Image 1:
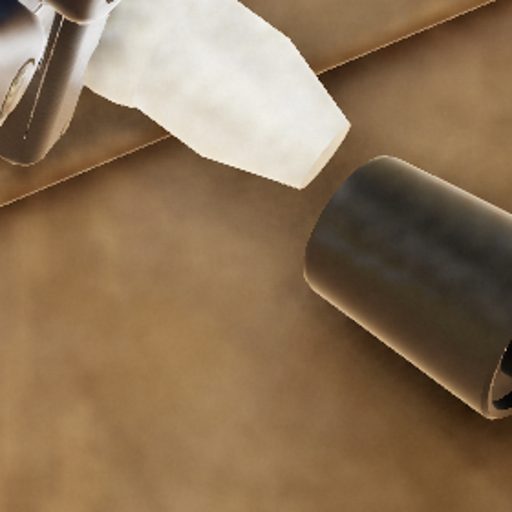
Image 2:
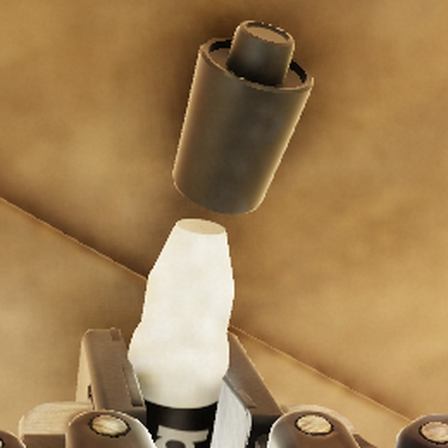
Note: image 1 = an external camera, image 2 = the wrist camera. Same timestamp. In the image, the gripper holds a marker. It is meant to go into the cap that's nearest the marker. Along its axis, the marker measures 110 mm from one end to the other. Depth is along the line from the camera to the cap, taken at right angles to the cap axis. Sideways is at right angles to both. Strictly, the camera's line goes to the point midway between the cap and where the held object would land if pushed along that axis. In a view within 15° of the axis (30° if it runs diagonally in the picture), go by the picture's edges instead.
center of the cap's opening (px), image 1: [352, 222]
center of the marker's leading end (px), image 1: [325, 156]
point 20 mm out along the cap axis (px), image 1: [199, 129]
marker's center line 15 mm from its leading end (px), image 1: [205, 68]
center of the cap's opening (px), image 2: [217, 187]
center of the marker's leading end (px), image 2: [201, 226]
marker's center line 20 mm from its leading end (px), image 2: [181, 338]
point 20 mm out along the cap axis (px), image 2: [184, 281]
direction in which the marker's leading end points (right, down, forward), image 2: [0.10, -0.97, -0.20]
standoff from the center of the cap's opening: 5 mm
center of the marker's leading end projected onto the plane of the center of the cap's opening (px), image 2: [209, 200]
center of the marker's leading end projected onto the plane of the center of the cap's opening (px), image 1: [365, 181]
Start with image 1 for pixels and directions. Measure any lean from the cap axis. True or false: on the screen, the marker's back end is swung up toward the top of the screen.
True
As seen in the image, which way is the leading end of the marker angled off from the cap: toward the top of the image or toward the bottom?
bottom
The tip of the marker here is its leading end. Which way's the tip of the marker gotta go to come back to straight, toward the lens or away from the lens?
Toward
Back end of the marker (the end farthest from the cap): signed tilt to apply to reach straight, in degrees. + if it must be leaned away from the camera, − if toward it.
16.8°
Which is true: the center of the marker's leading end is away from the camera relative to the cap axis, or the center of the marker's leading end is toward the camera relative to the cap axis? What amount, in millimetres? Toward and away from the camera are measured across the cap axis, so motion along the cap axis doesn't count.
toward, 3 mm
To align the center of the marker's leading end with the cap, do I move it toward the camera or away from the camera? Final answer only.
away
